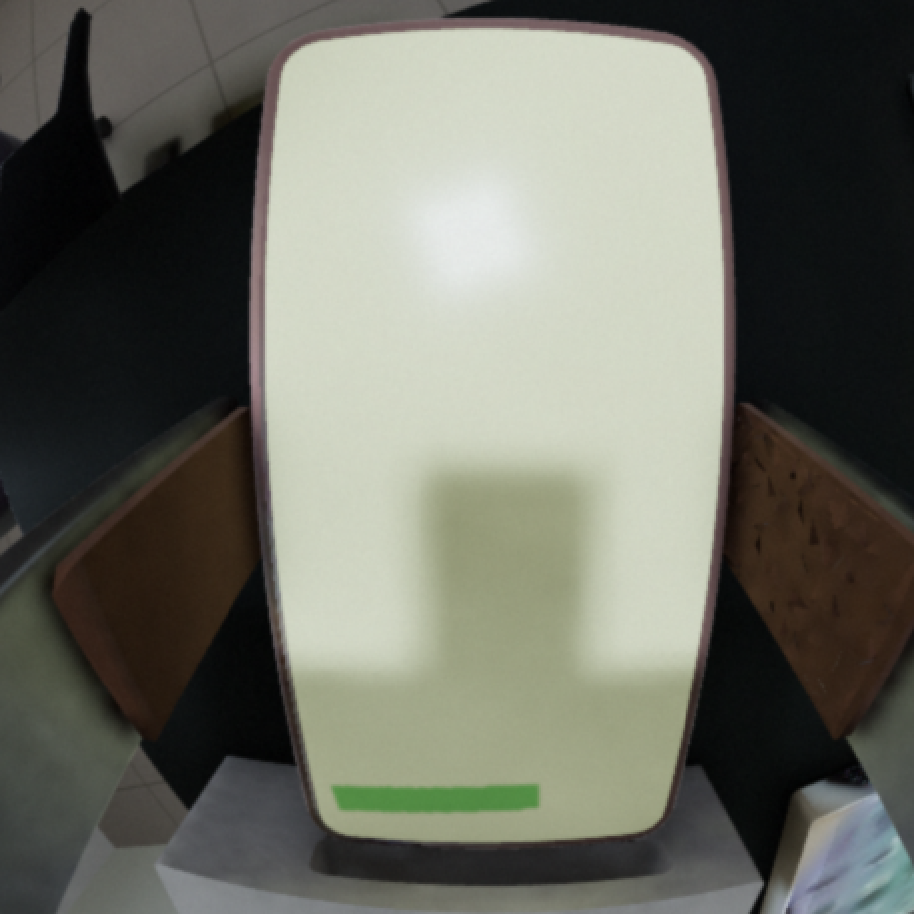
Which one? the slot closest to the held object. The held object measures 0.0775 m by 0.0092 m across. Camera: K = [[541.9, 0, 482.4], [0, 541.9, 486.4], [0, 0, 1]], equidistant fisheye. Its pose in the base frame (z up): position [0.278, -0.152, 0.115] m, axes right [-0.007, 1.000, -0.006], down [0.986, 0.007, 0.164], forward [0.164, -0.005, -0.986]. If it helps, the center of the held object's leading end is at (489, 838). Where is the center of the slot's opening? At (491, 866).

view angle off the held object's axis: 42°
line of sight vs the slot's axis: 40°
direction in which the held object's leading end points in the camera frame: [0.00, 0.98, 0.19]
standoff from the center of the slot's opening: 5 mm
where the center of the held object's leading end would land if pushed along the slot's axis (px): (489, 854)
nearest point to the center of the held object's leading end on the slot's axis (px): (491, 851)
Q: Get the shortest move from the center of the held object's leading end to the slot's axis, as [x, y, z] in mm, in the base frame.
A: [0.0, 0.4, 3.9]
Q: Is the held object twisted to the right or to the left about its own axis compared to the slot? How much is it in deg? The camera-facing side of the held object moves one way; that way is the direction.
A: 0°
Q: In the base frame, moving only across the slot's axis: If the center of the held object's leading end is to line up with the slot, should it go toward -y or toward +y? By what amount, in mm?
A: 0 mm
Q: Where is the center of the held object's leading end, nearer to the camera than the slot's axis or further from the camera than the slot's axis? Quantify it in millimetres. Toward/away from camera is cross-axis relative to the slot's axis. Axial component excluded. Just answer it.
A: 4 mm further
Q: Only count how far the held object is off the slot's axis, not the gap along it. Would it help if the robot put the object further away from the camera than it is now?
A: No
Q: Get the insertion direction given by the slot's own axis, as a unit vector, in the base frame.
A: [1.00, 0.00, 0.00]
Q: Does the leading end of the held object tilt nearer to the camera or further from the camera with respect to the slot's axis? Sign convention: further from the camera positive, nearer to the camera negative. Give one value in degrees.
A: 2
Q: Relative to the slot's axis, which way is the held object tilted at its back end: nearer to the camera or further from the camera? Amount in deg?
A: 2° nearer
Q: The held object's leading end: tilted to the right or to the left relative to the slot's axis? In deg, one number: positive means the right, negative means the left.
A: 0
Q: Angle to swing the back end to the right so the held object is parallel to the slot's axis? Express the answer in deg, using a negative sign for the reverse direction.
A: 0
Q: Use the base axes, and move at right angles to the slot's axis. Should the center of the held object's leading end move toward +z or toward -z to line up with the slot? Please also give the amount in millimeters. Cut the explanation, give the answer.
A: 4 mm +z
